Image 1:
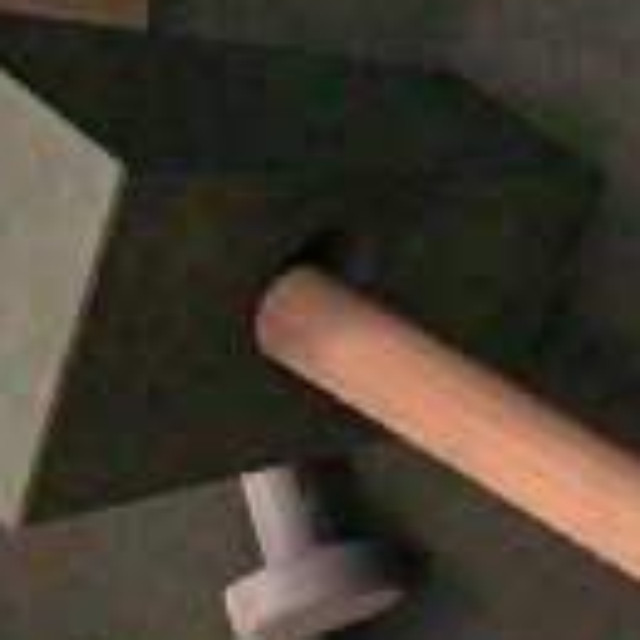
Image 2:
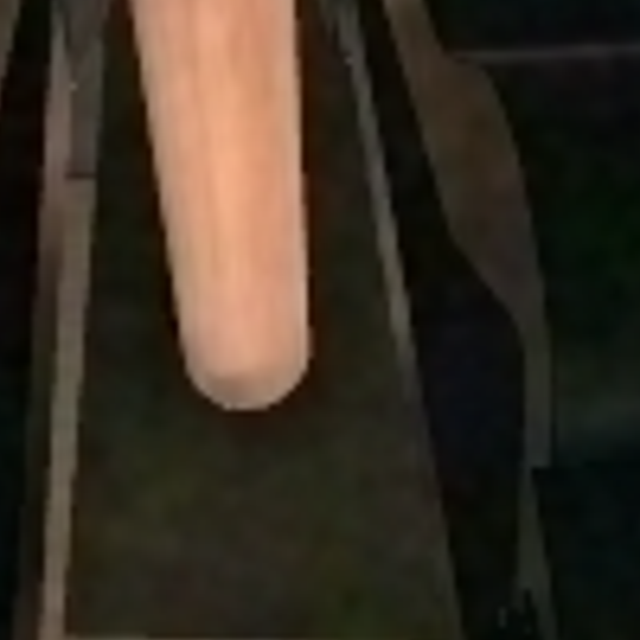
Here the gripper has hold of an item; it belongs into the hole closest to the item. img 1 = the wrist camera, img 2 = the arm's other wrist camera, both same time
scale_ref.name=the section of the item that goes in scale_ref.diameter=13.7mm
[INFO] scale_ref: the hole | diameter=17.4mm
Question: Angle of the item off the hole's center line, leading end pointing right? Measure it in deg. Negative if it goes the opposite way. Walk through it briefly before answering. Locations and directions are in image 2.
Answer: Leading end at (246,353)
50 mm back along its center line: (223,113)
If it were straight, that would be at (261,171)
The difference has a component of 42.4 px left
At about 11.11 px/mm, that's 42.4 / 11.11 = 3.8 mm
Its tail end leans asin(3.8 / 50) = 4° that way, so its leading end points right
Answer: +4
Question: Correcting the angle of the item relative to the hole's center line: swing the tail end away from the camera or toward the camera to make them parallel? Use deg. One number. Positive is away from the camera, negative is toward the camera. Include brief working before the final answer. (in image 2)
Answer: If it were straight, the item would be seen about 18° from end-on
It's seen about 25° from end-on
Its tail end leans 25 - 18 = 7° away from the camera, so its leading end points toward the camera
Answer: -7
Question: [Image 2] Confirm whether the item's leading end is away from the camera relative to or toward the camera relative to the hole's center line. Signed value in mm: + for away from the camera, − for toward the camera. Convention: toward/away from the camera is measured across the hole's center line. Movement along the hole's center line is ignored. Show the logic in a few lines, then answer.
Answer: Image 2: leading end at (246,353), hole at (234,285)
Image 1: leading end at (286,305), hole at (321,279)
Let g be the gap along the axis, d the offset away from image 2's camera, and s the offset to the right in image 2
s ≈ 1.9 mm
In image 2 it looks -7.0 mm out along the axis: 0.34 g + 0.94 d - 0.01 s = -7.0
In image 1 it looks -1.3 mm out along the axis: 0.83 g + 0.5 d + 0.25 s = -1.3
Solving: g = 3.0 mm, d = -8.5 mm
Answer: -8.5
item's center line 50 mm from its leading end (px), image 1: (599,490)
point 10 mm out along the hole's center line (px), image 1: (371,318)
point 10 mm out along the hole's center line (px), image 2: (236,253)
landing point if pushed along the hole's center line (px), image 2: (246,362)
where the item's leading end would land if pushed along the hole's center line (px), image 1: (271,293)
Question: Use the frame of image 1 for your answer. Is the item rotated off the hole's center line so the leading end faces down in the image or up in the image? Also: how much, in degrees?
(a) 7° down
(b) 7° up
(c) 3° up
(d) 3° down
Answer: a
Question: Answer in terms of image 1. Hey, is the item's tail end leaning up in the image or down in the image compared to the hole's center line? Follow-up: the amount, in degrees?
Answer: up, 7°
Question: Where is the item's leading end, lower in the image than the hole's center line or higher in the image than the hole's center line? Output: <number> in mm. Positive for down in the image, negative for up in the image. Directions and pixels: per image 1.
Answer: +5.6
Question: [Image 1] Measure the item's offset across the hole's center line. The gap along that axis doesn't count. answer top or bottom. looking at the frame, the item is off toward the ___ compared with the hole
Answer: bottom
